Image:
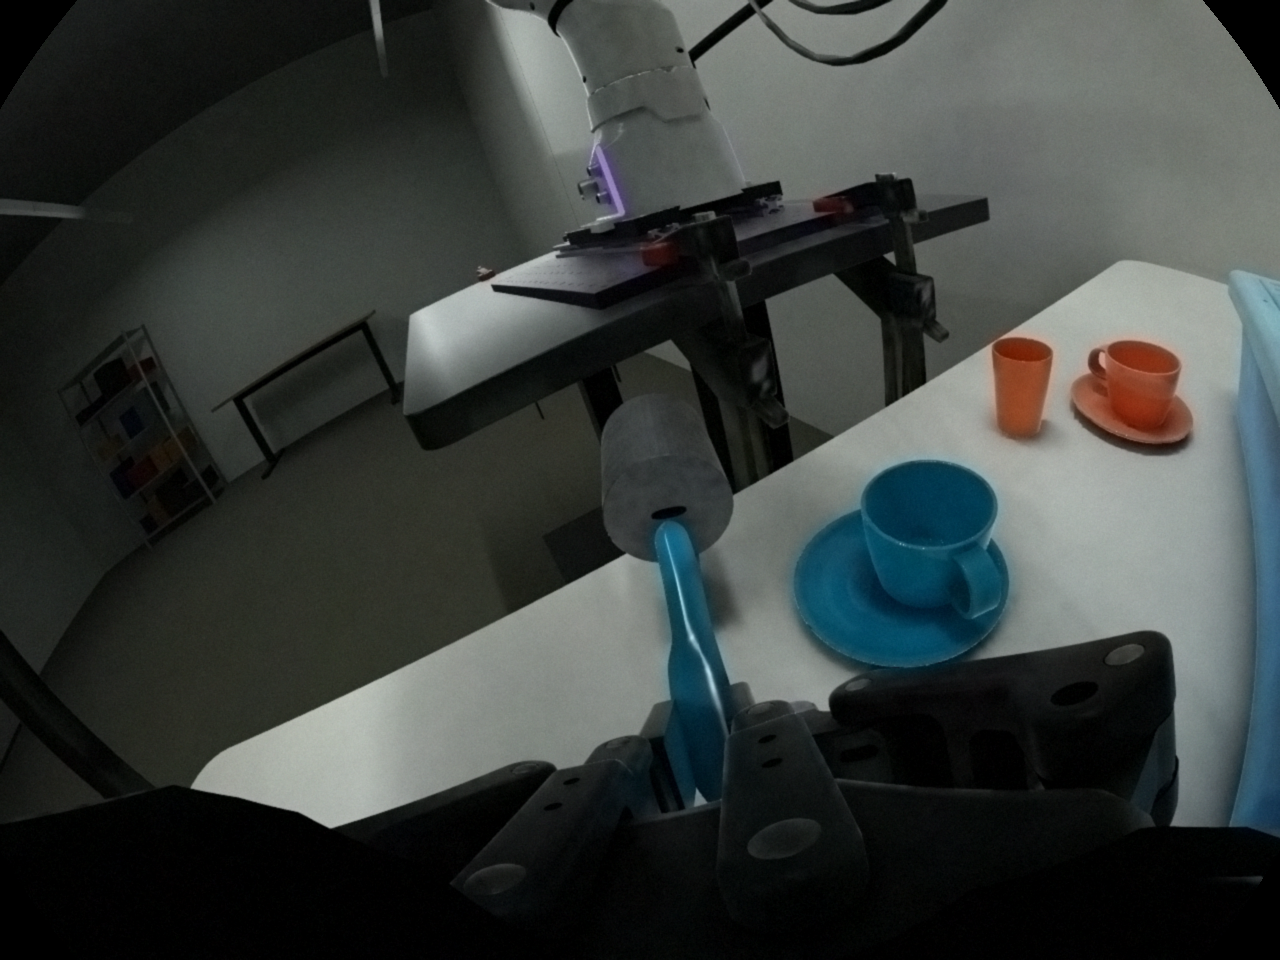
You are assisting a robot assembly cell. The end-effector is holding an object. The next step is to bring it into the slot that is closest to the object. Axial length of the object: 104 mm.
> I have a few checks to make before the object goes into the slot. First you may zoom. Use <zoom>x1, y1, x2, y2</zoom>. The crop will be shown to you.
<zoom>600, 470, 760, 630</zoom>
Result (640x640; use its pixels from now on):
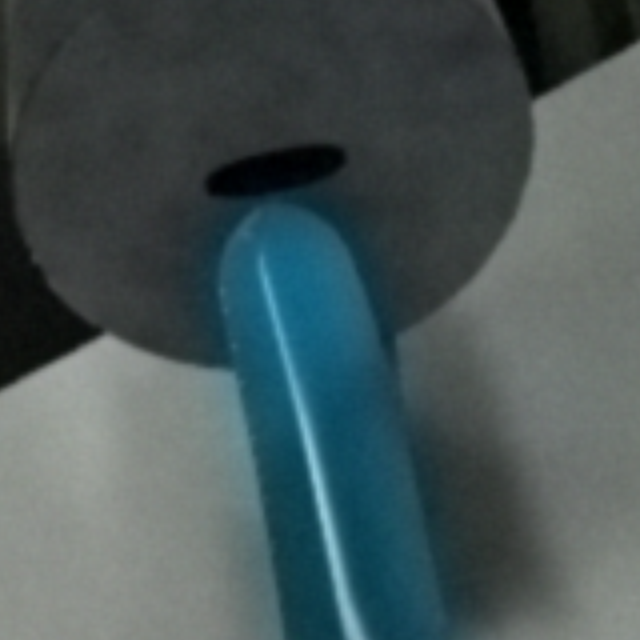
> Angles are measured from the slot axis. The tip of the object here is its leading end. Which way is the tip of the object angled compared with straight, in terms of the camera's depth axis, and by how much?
Toward the camera, 12°
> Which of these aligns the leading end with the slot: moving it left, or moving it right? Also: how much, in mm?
right, 1.2 mm
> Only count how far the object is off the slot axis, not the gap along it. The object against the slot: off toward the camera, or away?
toward the camera
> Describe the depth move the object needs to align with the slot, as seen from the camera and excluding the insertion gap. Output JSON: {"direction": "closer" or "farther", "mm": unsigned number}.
{"direction": "farther", "mm": 1.9}
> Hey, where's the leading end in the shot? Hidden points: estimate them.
(270, 210)
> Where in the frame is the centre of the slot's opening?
(275, 171)
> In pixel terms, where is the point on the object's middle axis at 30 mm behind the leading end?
(334, 494)
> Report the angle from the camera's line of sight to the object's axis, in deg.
48°
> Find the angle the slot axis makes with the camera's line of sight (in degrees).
36°
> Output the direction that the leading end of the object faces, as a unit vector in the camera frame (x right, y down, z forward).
[-0.13, -0.67, 0.73]
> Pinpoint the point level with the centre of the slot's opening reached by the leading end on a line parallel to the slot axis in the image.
(259, 157)
